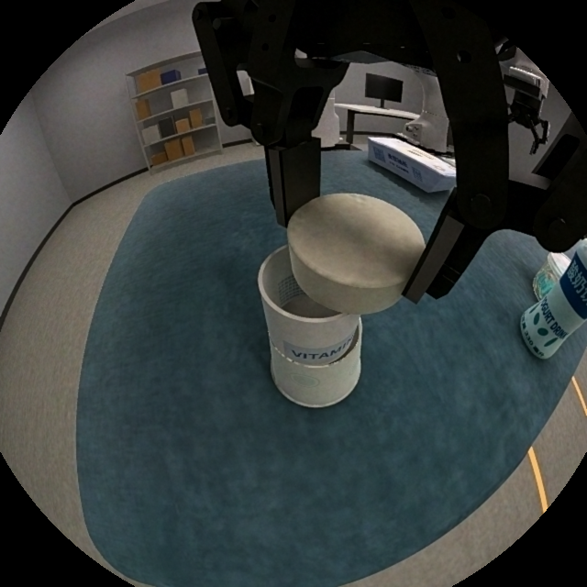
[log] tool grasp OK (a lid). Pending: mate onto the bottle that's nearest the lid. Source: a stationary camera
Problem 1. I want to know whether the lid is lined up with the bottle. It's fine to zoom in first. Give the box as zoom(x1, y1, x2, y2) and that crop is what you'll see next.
zoom(230, 180, 490, 440)
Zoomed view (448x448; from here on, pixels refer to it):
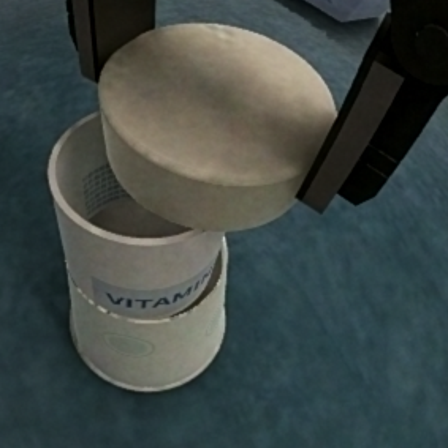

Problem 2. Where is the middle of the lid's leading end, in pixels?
(210, 141)

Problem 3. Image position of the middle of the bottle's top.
(145, 162)

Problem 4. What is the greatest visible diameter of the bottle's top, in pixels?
193

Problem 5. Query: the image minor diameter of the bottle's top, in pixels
142

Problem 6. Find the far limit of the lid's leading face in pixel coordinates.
(213, 78)

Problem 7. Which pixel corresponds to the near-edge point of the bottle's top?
(127, 244)

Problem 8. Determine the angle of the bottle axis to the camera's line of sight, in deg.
44

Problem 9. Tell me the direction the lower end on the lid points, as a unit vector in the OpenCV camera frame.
[0.05, 0.57, 0.82]

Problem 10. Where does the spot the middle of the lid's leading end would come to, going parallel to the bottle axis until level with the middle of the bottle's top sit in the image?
(208, 149)

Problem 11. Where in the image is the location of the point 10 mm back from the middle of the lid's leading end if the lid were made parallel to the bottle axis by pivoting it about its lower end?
(216, 110)

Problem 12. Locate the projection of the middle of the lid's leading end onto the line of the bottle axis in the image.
(145, 153)

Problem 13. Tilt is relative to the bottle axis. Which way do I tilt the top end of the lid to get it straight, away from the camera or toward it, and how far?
Away from the camera, 4 degrees

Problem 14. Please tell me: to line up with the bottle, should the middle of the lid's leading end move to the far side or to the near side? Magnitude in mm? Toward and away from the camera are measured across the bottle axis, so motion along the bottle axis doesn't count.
7.5 mm to the near side

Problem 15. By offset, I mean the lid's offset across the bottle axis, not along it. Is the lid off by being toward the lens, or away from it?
Away from the lens, 7.5 mm.

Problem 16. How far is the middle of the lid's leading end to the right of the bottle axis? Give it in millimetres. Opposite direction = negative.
15.6

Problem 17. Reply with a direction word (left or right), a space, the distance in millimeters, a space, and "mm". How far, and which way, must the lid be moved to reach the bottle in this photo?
left 15.6 mm

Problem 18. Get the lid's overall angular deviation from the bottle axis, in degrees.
4
